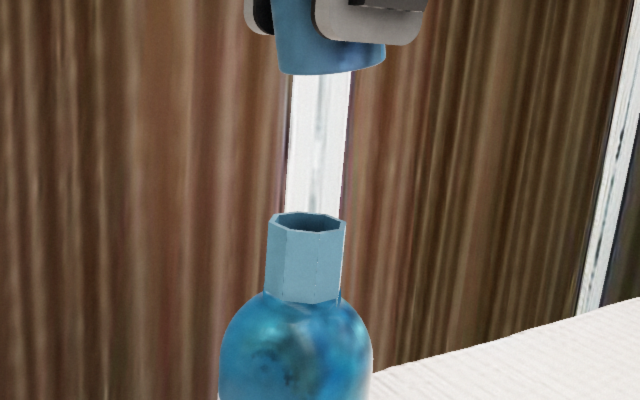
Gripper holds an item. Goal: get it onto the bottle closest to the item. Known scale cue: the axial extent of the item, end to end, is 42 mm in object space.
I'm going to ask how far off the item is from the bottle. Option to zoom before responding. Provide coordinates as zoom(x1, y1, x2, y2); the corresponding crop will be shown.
zoom(160, 0, 510, 350)
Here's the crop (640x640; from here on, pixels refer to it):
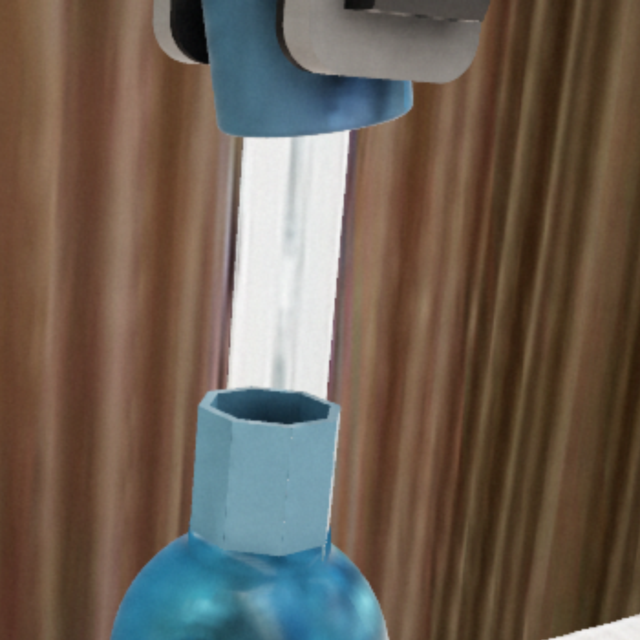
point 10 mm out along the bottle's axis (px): [276, 329]
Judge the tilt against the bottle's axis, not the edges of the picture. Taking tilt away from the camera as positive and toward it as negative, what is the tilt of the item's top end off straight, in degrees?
-6°
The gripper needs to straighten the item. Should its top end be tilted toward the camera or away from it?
away
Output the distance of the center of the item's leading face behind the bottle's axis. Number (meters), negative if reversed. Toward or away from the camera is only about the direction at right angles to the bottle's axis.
0.000
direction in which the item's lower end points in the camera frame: [0.11, 0.93, 0.34]
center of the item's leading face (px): [315, 120]
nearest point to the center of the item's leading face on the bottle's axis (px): [293, 118]
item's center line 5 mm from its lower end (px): [311, 78]
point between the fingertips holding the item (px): [306, 6]
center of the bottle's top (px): [270, 405]
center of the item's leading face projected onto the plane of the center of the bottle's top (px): [290, 407]
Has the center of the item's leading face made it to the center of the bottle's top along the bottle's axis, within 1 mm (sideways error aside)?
no
